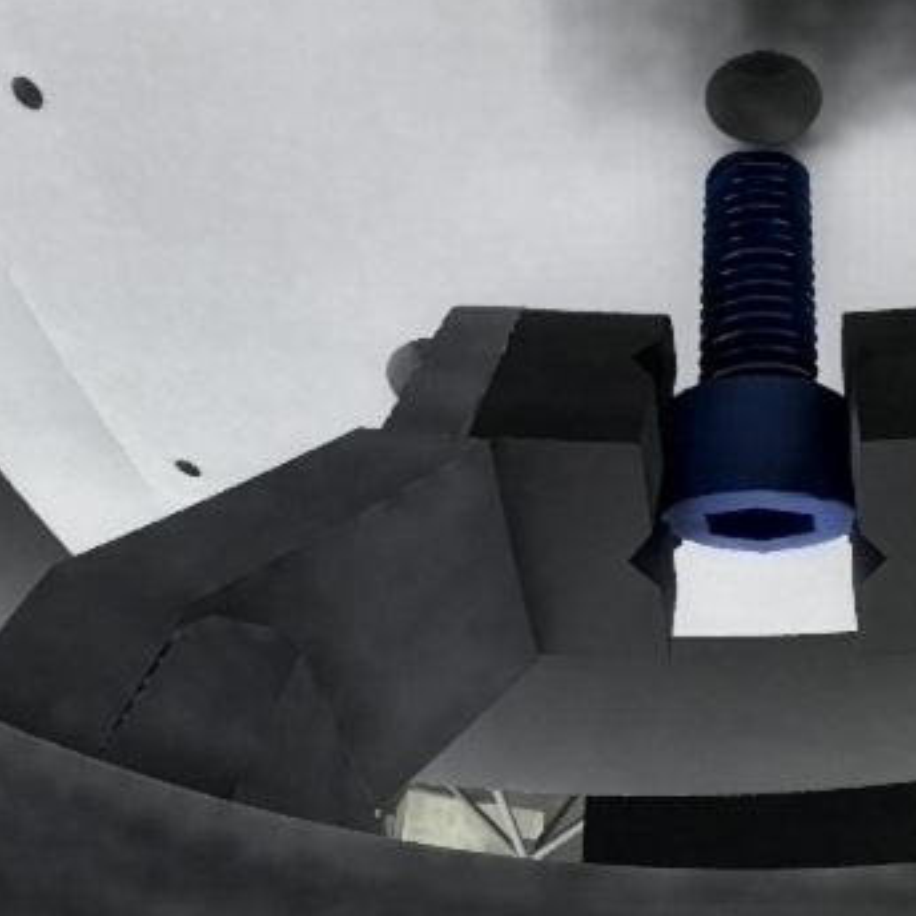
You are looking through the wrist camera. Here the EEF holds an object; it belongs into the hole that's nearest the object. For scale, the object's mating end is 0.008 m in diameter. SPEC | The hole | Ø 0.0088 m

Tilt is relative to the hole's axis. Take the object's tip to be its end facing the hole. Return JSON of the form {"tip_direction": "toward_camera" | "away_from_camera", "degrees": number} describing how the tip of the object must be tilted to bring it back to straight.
{"tip_direction": "away_from_camera", "degrees": 11}
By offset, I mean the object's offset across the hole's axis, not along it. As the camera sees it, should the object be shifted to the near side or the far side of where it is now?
the near side
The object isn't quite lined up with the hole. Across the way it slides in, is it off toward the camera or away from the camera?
away
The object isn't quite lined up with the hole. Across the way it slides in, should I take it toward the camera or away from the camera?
toward
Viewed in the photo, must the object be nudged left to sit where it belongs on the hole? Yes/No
No
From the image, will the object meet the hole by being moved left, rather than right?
No
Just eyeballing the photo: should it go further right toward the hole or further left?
It should go further right.
